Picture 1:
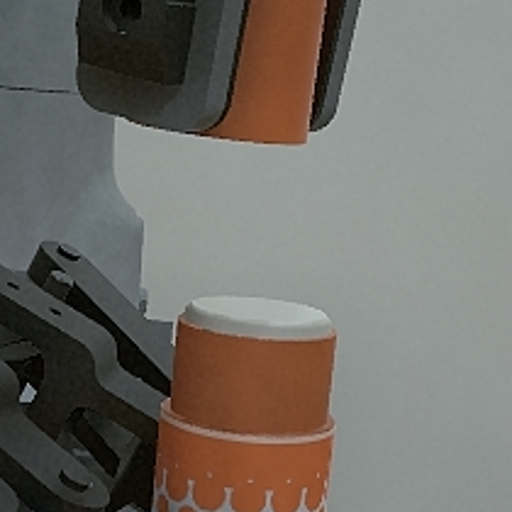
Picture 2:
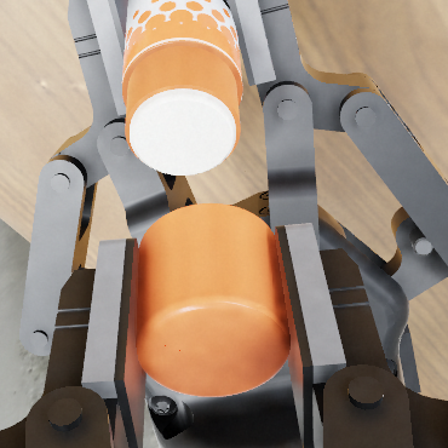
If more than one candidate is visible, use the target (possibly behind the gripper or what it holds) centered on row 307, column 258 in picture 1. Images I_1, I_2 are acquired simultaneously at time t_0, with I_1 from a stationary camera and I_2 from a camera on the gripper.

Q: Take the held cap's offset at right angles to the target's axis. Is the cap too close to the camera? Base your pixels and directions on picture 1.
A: No.
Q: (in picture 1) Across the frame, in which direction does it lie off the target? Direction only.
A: left
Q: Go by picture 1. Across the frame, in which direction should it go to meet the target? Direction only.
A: right
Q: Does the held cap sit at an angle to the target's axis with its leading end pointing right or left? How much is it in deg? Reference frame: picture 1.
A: left, 2°
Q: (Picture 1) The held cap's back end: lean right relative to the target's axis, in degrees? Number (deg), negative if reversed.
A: 2
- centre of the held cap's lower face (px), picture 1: (216, 131)
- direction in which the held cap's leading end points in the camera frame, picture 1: [-0.13, 0.96, 0.24]
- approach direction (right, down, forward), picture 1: [-0.09, 0.97, 0.21]
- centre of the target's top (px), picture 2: (183, 139)
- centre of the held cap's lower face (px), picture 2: (208, 254)
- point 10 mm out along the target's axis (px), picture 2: (184, 171)
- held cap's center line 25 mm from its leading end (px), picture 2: (213, 356)
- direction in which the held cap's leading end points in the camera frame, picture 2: [-0.02, -0.66, 0.75]
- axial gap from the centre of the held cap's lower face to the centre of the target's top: 26.1 mm
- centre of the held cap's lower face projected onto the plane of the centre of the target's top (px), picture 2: (203, 166)
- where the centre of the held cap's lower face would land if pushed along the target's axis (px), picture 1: (202, 301)
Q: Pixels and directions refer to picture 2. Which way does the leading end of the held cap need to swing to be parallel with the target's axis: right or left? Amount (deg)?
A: 0°
